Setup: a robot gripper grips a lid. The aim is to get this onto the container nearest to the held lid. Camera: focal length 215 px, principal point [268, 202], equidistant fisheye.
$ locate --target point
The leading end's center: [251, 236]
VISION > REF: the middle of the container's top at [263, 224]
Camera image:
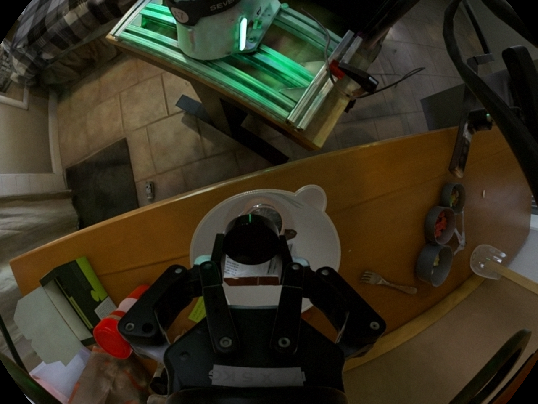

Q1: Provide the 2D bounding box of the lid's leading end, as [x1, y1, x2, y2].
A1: [224, 214, 278, 255]
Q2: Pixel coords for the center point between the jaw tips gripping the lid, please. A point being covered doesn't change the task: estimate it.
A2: [251, 242]
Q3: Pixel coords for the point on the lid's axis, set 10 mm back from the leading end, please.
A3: [251, 244]
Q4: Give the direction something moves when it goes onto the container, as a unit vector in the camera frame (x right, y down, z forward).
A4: [-0.10, -0.11, 0.99]
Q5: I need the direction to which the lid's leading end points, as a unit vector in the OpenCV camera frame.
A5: [-0.07, -0.53, 0.85]
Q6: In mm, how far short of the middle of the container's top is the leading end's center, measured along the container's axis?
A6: Hard to tell from nearly end-on: probably 26 to 49 mm. A look from the side would help.
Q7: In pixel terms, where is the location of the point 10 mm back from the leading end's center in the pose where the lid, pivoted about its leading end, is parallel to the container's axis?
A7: [251, 239]
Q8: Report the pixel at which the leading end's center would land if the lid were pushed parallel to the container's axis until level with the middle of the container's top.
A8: [250, 224]
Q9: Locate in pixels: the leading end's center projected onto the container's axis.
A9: [267, 236]
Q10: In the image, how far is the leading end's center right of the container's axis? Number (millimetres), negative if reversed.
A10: -12.9
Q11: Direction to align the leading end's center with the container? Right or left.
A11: right
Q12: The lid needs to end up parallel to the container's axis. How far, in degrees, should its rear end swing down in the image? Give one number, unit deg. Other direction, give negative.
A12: -25.2
